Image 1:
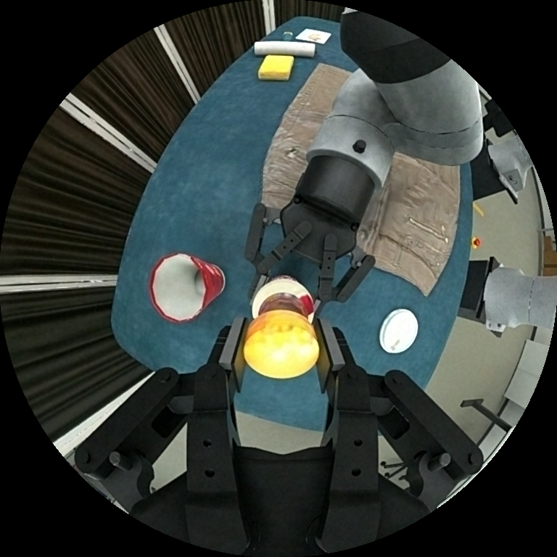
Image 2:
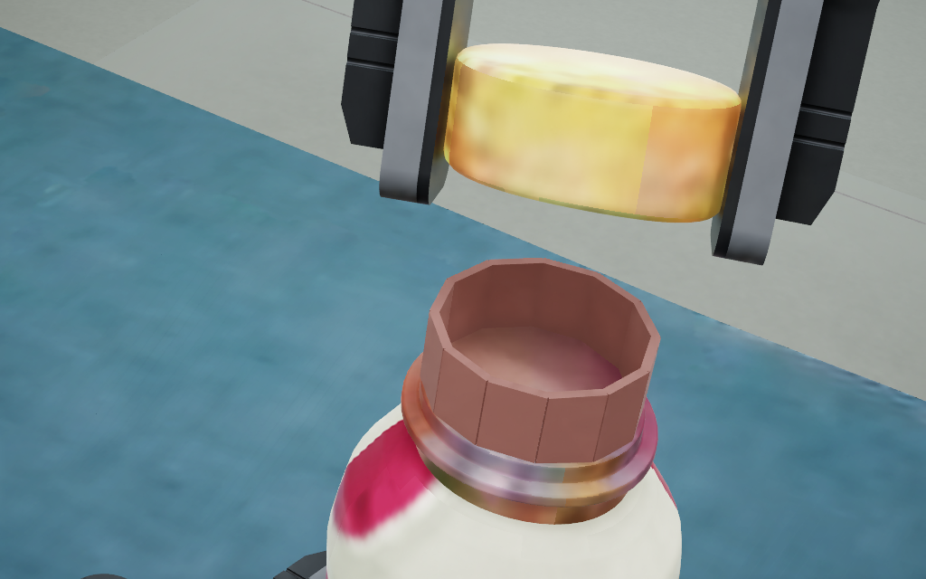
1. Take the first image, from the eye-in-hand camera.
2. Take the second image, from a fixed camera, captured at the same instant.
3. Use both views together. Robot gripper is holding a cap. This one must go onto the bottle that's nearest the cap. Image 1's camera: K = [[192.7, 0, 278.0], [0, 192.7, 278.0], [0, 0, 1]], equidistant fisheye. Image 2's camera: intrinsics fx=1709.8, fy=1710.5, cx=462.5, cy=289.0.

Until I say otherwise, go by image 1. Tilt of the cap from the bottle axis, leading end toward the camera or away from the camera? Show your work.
Leading end at (280, 337)
10 mm back along its center line: (280, 348)
If it were straight, that would be at (280, 343)
The difference has a component of 5.5 px away from the camera
At about 1.73 px/mm, that's 5.5 / 1.73 = 3.2 mm
Its tail end leans asin(3.2 / 10) = 19° that way, so its leading end points toward the camera
So: Toward
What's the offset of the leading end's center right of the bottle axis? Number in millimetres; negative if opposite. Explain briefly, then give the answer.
Leading end at (280, 337), bottle at (283, 323)
Gap along the axis ≈ 22.4 mm
Pushed straight on, it lands at (280, 326)
Its miss has a component of 2.5 px left
Scale that way ≈ 1.47 px/mm
Offset = 2.5 / 1.47 = 1.7 mm
So: -1.7
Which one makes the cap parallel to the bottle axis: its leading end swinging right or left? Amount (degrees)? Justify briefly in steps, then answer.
Leading end at (280, 337)
10 mm back along its center line: (280, 348)
If it were straight, that would be at (280, 343)
The difference has a component of 0.2 px right
At about 1.91 px/mm, that's 0.2 / 1.91 = 0.1 mm
Its tail end leans asin(0.1 / 10) = 1° that way, so its leading end points left
So: Right, 1°
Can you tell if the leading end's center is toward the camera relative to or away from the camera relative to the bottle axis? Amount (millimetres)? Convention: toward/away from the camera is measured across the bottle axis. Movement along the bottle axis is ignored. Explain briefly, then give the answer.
Image 1: leading end at (280, 337), bottle at (283, 323)
Image 2: leading end at (583, 187), bottle at (545, 323)
Let g be the gap along the axis, d the offset away from image 1's camera, and s the offset to the right in image 1
s ≈ -1.7 mm
In image 1 it looks 7.9 mm out along the axis: 0.27 g + 0.96 d + 0.02 s = 7.9
In image 2 it looks 19.2 mm out along the axis: 0.81 g + 0.59 d = 19.2
Solving: g = 22.2 mm, d = 2.0 mm
So: Away, 2.0 mm
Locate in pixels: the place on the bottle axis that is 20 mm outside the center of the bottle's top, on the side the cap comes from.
(283, 332)
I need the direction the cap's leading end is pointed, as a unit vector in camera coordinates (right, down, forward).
[0.00, -0.35, 0.94]
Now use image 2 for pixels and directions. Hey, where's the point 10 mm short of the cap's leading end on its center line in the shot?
(595, 115)
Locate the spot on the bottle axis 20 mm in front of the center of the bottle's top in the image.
(566, 207)
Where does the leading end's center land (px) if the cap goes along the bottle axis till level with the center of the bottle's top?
(558, 317)
